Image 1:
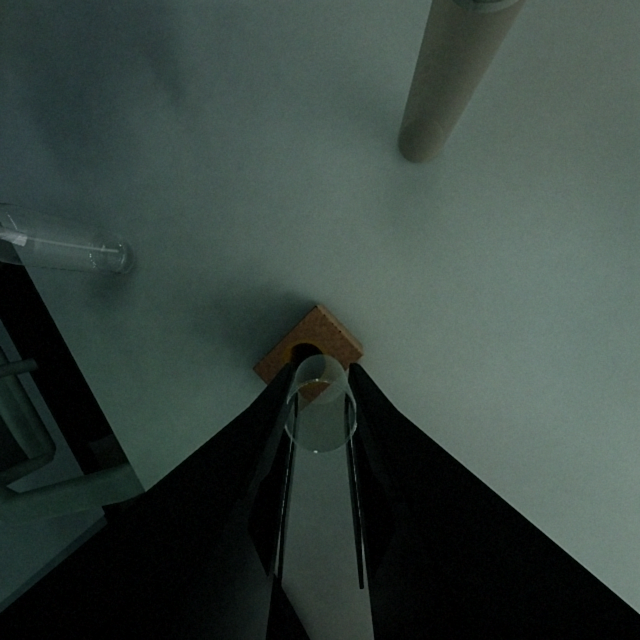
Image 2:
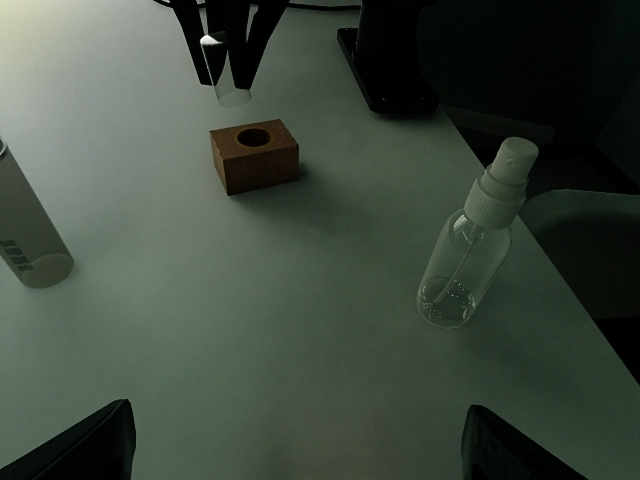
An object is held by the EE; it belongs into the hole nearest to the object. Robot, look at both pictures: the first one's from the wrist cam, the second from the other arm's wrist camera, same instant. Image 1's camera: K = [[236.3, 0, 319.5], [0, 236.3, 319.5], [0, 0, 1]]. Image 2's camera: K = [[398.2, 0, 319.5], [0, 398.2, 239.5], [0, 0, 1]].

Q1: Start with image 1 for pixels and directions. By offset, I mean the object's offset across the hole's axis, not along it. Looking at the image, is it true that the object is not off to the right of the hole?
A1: No

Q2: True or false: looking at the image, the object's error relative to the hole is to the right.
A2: True

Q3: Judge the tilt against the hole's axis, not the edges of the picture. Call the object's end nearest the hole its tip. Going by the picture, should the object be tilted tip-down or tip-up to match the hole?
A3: tip-up

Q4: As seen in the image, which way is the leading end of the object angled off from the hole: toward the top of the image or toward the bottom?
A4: bottom

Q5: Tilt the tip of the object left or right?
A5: Right

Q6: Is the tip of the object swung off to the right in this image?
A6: No.
